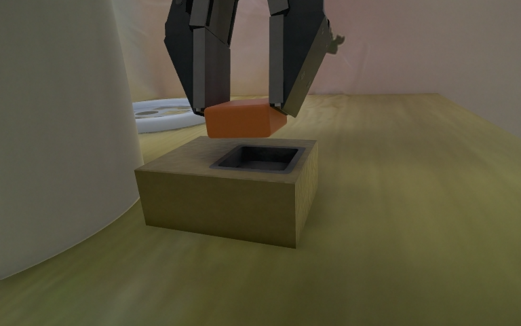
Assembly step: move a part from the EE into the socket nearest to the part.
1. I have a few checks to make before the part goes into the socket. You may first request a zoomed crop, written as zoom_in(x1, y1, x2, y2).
zoom_in(160, 30, 360, 230)
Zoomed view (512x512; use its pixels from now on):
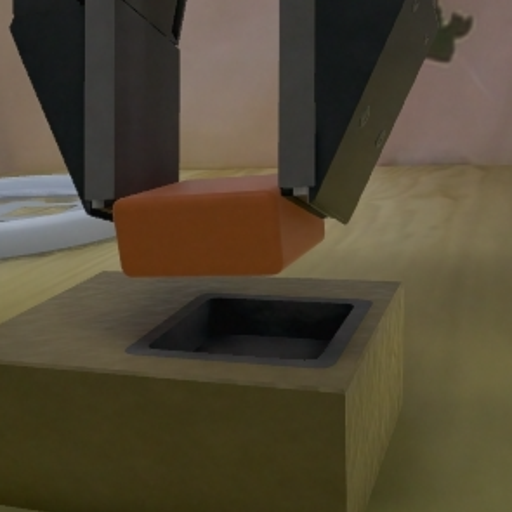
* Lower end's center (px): (229, 260)
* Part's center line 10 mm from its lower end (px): (223, 208)
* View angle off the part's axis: 79°
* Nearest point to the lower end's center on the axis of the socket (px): (253, 256)
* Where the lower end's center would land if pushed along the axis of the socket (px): (234, 329)
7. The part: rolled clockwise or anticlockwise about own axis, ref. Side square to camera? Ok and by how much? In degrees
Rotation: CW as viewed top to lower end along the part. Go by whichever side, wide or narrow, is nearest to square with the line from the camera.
Clockwise, 23°
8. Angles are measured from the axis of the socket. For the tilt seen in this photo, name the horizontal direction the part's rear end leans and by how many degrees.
Left, 2°
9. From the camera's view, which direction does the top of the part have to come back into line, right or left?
Right
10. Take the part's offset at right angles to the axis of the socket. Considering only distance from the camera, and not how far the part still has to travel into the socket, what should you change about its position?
Move it farther from the camera
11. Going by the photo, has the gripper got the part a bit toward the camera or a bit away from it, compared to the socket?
A bit toward the camera, 1.9 mm.
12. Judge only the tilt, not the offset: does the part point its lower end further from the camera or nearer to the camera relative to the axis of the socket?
Nearer
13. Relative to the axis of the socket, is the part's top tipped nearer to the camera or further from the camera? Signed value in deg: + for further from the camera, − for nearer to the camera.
+3
